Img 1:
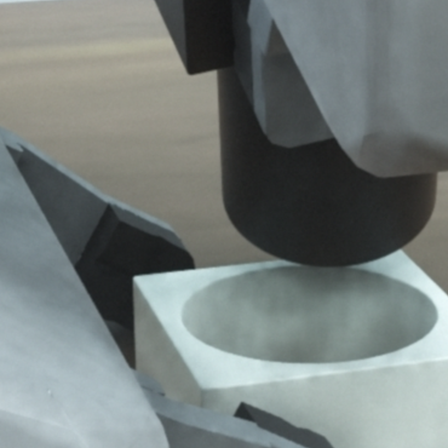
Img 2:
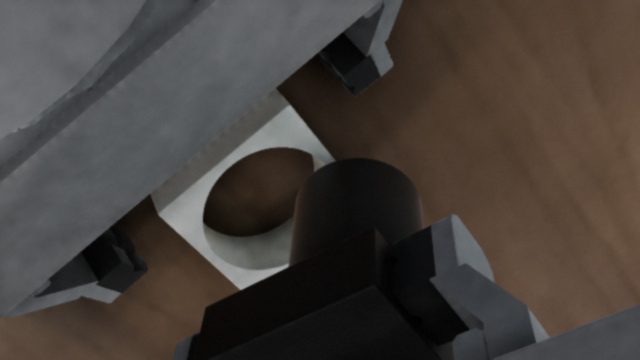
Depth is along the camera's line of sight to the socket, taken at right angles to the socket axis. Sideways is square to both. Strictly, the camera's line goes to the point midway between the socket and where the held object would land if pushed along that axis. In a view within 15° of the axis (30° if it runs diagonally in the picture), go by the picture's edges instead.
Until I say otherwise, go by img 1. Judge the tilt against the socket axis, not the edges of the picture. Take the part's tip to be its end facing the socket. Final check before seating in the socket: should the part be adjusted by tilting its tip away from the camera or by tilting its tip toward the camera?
It should be adjusted by tilting its tip 25° toward the camera.
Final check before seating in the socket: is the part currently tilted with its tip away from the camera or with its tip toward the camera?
It is tilted with its tip 25° away from the camera.
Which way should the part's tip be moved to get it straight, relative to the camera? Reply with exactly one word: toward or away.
toward
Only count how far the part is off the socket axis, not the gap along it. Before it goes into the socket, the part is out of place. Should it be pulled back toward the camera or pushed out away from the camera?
Pulled back
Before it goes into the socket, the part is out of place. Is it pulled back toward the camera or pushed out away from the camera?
Pushed out
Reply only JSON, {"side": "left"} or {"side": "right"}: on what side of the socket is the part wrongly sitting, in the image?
{"side": "right"}
